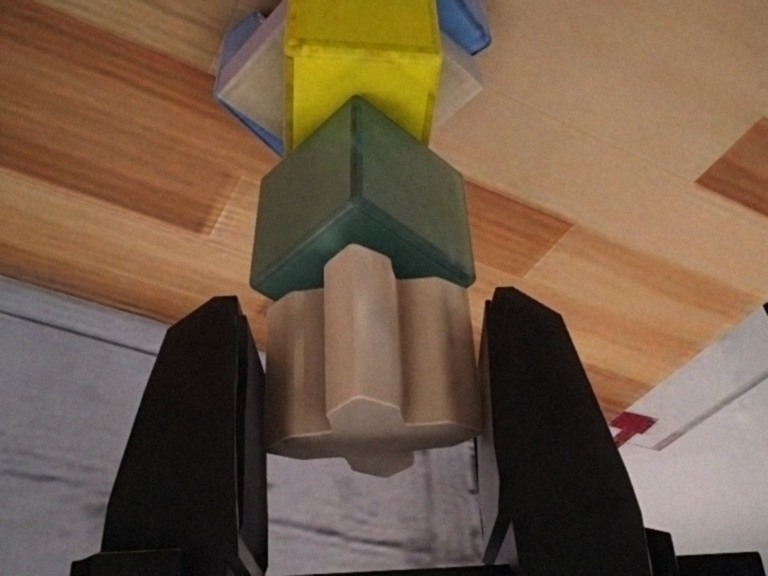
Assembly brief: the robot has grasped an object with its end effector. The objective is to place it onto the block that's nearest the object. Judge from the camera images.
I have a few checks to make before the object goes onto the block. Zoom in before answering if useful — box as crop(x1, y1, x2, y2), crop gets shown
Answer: crop(180, 40, 630, 490)
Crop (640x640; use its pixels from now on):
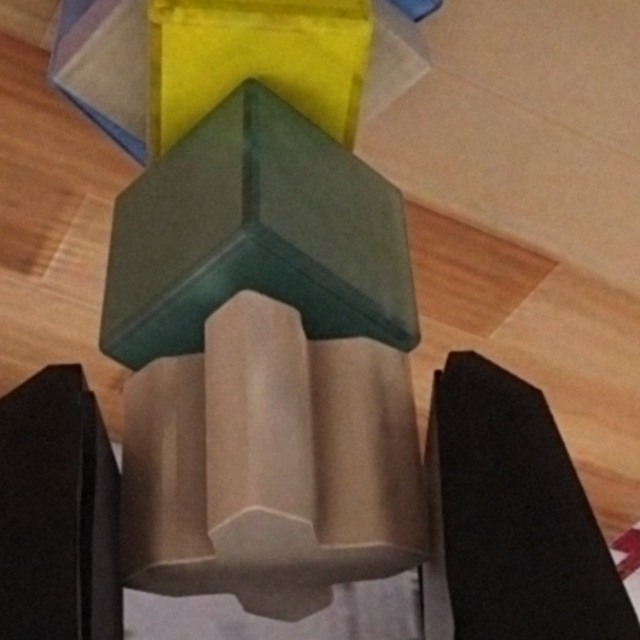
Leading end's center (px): (266, 368)
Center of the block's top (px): (260, 351)
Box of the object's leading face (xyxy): [119, 285, 416, 435]
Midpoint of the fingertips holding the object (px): (267, 409)
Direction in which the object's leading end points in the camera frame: [-0.05, -0.86, 0.52]
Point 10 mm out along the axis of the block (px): (261, 413)
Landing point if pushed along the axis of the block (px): (265, 322)
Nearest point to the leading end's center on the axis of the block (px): (261, 397)

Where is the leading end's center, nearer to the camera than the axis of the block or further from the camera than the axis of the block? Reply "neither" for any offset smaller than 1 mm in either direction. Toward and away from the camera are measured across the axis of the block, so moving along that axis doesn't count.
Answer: Nearer

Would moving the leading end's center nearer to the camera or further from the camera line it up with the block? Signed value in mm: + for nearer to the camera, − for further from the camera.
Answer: -5

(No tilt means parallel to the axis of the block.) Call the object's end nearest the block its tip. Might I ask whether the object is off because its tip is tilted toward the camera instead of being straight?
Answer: Yes

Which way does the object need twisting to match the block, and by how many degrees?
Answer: Clockwise, 5.8°

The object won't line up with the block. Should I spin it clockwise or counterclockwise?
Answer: Spin it 5.8° clockwise.

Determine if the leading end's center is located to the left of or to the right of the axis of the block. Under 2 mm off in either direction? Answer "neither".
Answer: neither

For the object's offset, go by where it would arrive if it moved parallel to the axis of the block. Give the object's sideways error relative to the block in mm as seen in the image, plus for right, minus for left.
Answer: +1 mm
